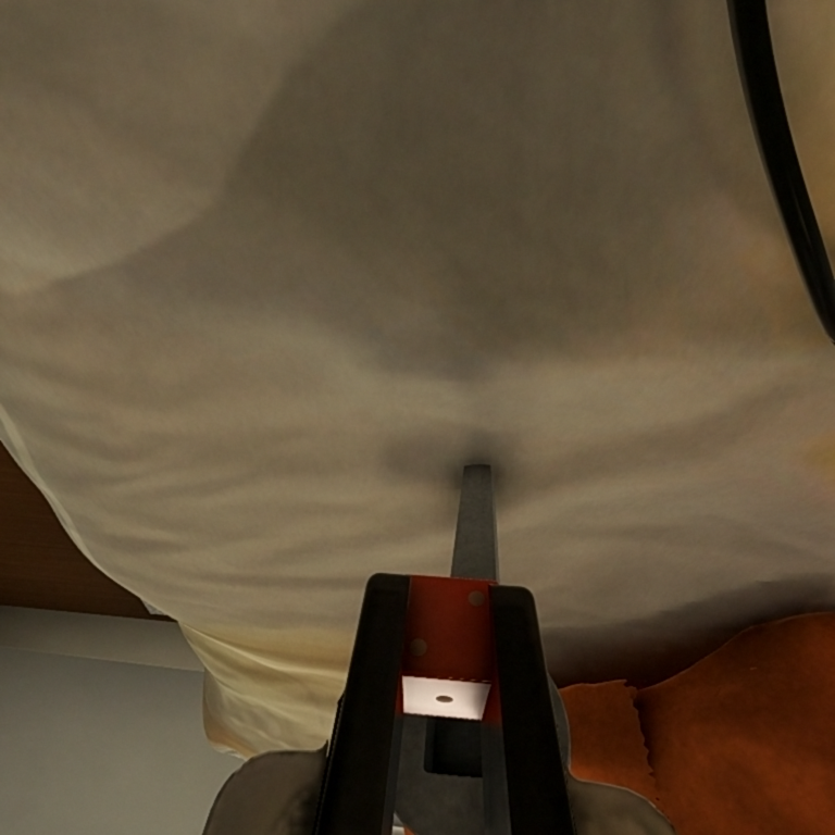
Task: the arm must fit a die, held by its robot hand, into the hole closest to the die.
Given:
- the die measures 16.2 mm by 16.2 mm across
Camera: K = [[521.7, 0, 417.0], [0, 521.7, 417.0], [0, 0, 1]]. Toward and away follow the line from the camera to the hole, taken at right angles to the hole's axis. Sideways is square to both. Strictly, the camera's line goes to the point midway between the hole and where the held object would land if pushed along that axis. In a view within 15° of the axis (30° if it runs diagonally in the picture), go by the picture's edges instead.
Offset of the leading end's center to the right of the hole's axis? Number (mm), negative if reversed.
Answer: 1
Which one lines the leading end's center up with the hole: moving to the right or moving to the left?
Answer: left
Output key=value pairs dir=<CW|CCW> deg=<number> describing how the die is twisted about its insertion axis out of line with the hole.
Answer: dir=CCW deg=2
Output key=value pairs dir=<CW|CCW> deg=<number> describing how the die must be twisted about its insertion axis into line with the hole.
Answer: dir=CW deg=2
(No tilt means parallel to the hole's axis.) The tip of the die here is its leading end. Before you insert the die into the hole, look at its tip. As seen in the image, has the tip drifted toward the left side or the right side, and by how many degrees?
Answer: The left side, 11 degrees
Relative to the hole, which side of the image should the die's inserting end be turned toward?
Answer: Right
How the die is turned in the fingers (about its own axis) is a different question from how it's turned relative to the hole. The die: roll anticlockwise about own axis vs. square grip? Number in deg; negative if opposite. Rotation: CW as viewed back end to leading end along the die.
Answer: 0
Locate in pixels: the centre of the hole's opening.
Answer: (467, 726)
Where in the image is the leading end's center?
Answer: (445, 668)
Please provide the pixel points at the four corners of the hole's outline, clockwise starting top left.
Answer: (430, 680), (508, 684), (510, 780), (422, 772)
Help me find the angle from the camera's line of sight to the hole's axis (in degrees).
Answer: 17
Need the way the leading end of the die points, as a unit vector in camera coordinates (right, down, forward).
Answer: [0.01, 0.75, 0.66]
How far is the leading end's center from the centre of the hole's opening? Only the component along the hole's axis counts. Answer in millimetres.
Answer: 33 mm
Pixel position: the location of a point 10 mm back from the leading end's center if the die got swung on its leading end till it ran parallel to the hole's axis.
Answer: (435, 644)
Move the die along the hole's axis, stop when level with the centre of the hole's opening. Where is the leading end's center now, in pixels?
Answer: (470, 726)
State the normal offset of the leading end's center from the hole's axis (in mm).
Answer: 1
